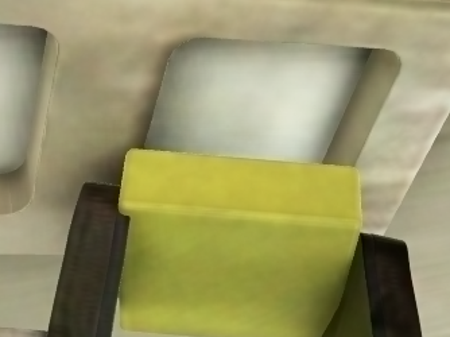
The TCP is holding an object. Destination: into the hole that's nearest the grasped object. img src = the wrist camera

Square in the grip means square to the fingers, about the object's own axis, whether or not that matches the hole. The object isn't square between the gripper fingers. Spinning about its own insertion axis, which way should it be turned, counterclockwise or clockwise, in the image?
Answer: clockwise
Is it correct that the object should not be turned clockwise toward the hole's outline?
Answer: No
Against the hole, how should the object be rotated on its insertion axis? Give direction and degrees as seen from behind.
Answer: Clockwise 11°
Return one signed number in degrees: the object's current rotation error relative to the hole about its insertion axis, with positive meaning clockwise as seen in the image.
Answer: -11
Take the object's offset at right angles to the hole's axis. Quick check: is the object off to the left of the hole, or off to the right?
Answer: It's off to the left.
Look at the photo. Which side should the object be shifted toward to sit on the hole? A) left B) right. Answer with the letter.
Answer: B
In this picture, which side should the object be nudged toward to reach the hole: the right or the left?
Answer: It should be nudged toward the right.
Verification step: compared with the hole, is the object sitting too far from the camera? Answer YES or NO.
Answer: YES
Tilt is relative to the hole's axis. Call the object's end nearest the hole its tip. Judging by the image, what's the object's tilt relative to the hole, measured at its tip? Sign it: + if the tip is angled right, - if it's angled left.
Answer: 15°
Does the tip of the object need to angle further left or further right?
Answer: Further left
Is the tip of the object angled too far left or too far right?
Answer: Too far right
